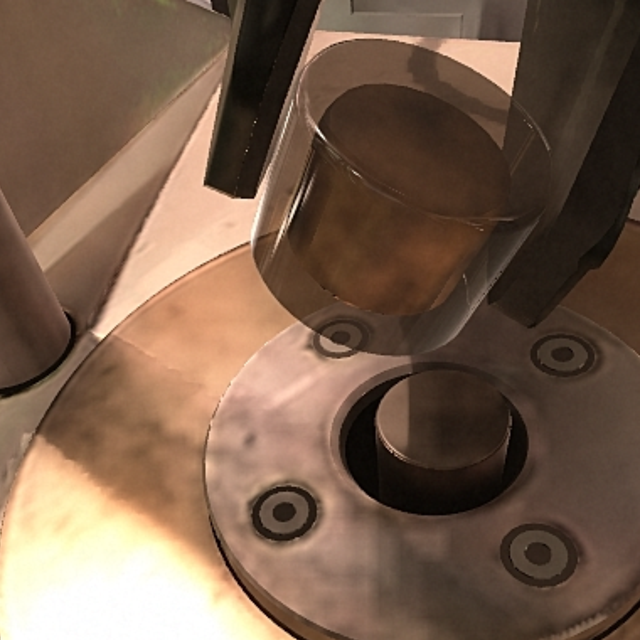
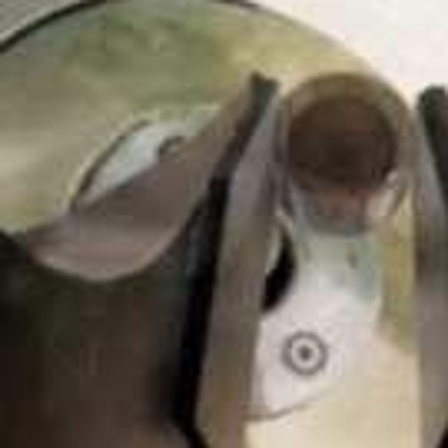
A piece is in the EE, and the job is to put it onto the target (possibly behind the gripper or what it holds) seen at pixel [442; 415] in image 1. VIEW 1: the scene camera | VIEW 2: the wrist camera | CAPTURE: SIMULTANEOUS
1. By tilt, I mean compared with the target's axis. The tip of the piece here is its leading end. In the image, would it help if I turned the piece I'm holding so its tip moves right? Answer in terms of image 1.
Yes
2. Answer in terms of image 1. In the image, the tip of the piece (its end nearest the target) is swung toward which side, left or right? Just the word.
left
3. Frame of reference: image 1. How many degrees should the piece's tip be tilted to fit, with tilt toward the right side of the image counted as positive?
25°
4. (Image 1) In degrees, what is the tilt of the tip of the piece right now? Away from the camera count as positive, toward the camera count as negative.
+4°
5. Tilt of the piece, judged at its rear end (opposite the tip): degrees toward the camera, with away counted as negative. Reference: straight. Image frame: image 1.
4°
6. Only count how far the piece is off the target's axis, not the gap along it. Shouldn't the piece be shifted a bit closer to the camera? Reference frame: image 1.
No
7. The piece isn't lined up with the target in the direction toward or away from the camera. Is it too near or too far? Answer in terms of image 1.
Too near
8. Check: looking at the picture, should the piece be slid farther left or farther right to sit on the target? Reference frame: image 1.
Farther right
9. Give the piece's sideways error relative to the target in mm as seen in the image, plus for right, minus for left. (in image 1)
-9 mm
